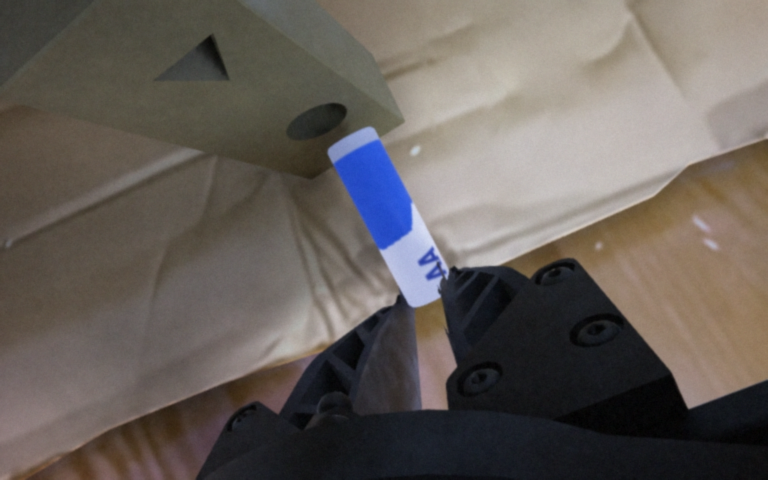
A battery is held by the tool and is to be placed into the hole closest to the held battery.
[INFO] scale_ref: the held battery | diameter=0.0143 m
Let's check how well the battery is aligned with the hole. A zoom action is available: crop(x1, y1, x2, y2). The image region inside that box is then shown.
crop(190, 20, 470, 300)
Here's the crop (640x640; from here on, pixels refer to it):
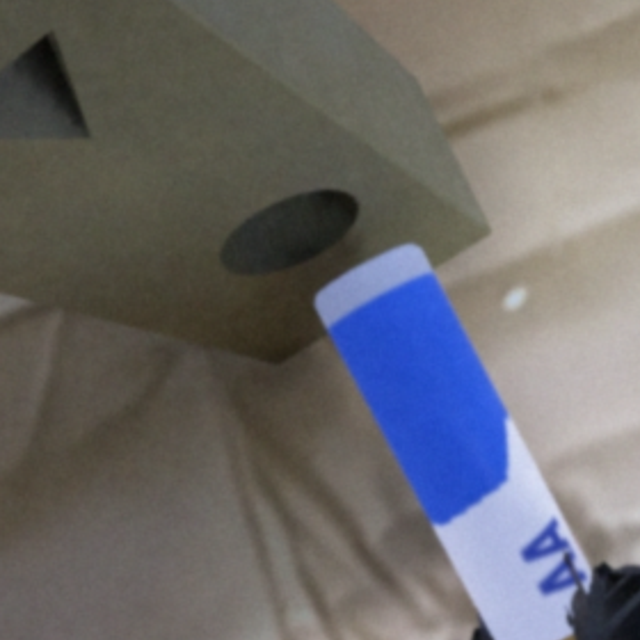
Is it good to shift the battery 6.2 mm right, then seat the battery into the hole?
No. That move goes the wrong way. Tilt the battery's rear end 3° left and 14° closer to the camera, pivoting on its leading end. Shift the battery 6.2 mm left. Then guide it straight in.
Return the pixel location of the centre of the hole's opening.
(290, 234)
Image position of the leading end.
(363, 269)
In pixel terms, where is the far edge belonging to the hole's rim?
(304, 261)
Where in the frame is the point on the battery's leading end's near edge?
(362, 260)
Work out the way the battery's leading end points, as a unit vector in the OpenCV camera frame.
[-0.47, -0.88, -0.07]
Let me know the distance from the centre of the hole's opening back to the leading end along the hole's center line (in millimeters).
8.0
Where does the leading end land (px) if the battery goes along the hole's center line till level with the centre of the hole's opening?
(337, 212)
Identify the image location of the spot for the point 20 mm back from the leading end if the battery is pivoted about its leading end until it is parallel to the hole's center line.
(433, 418)
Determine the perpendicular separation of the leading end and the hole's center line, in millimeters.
6.2
